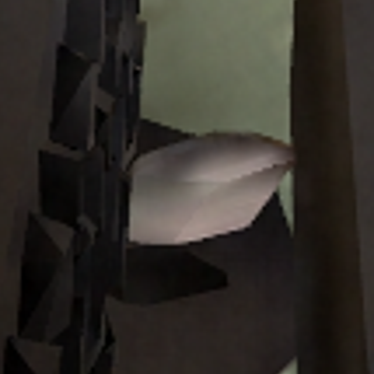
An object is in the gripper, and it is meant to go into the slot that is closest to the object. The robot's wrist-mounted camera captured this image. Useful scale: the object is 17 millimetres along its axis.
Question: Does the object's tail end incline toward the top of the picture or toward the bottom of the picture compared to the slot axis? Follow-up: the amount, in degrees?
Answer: 8 degrees down
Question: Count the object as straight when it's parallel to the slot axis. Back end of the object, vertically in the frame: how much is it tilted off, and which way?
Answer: 8°, down
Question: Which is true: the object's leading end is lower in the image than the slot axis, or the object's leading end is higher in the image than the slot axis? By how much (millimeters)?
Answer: 2.3 mm higher
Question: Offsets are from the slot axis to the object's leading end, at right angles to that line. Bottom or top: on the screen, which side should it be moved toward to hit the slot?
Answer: bottom
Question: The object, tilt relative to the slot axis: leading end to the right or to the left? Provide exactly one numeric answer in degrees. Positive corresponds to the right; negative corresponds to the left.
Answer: +6
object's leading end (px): [172, 227]
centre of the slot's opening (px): [146, 275]
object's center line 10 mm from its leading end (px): [201, 184]
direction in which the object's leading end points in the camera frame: [-0.16, 0.34, 0.93]
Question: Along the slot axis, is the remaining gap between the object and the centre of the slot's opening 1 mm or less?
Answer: yes
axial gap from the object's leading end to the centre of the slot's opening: 0.7 mm
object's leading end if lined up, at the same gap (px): [149, 270]
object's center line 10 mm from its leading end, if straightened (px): [224, 155]
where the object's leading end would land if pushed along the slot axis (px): [169, 231]
